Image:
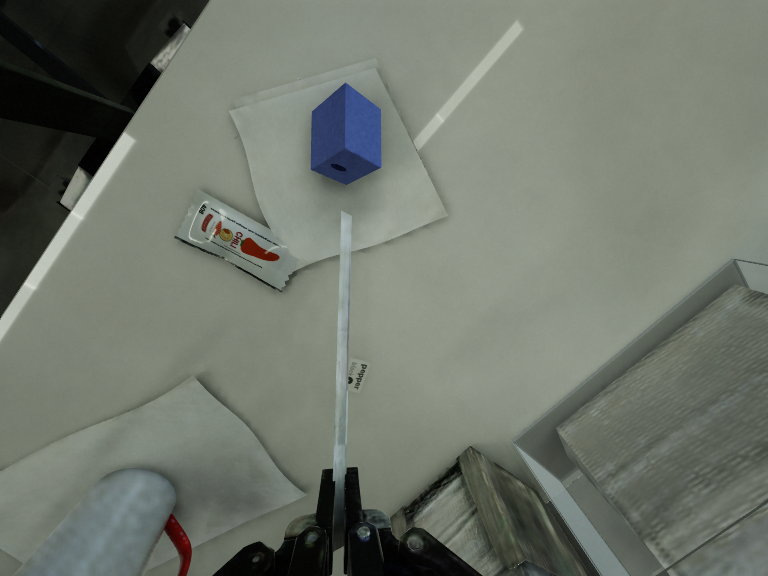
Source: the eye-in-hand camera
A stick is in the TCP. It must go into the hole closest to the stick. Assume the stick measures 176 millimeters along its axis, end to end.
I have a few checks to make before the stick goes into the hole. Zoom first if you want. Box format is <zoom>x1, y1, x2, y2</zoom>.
<zoom>270, 140, 420, 290</zoom>
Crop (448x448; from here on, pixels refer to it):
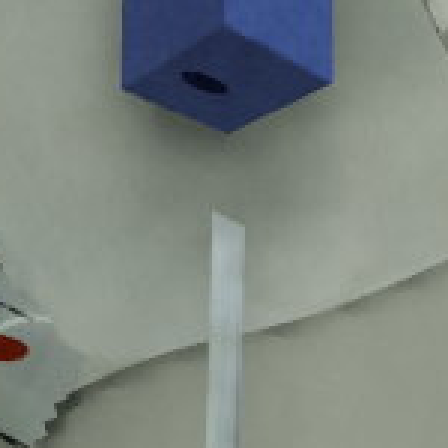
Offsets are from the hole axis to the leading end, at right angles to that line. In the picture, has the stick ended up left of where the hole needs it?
No
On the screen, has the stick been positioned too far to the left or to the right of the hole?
It has been positioned too far to the right.
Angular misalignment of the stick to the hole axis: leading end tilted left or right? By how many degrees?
1° right
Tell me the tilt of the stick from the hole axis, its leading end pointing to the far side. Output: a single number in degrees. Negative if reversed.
9
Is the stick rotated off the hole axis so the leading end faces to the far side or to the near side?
Far side
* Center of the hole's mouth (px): (205, 82)
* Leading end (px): (228, 219)
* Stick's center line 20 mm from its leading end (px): (226, 306)
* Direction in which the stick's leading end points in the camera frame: [-0.01, -0.96, 0.27]
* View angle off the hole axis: 61°
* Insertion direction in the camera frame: [-0.01, -0.99, 0.12]
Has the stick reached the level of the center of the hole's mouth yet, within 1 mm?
No
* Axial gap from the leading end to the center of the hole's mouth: 30.4 mm
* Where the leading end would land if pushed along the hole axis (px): (229, 83)
